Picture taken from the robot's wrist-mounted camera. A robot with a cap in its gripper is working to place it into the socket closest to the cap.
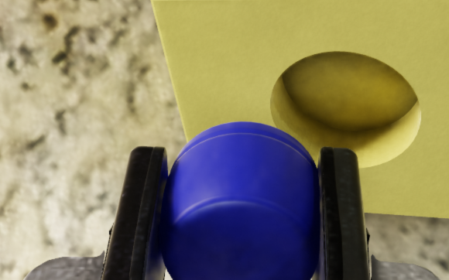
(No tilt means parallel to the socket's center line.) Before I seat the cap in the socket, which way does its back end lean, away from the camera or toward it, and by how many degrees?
Toward the camera, by 9 degrees.

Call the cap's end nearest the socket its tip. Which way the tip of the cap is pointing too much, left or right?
It points too much to the left.

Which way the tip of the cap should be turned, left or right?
It should be turned to the right.

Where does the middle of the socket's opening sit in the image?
(343, 113)

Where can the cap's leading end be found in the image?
(245, 178)

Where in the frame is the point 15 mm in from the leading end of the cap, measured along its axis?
(241, 228)

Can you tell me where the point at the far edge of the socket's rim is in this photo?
(327, 165)

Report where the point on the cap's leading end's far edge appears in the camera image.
(235, 232)

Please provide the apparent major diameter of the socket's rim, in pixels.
152

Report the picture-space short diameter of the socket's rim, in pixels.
115

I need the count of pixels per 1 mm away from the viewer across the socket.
3.3

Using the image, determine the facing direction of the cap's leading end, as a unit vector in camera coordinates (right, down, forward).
[0.05, -0.51, 0.86]

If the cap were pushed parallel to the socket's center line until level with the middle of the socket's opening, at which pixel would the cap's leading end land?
(271, 99)

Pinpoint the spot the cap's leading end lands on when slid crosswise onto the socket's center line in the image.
(327, 196)
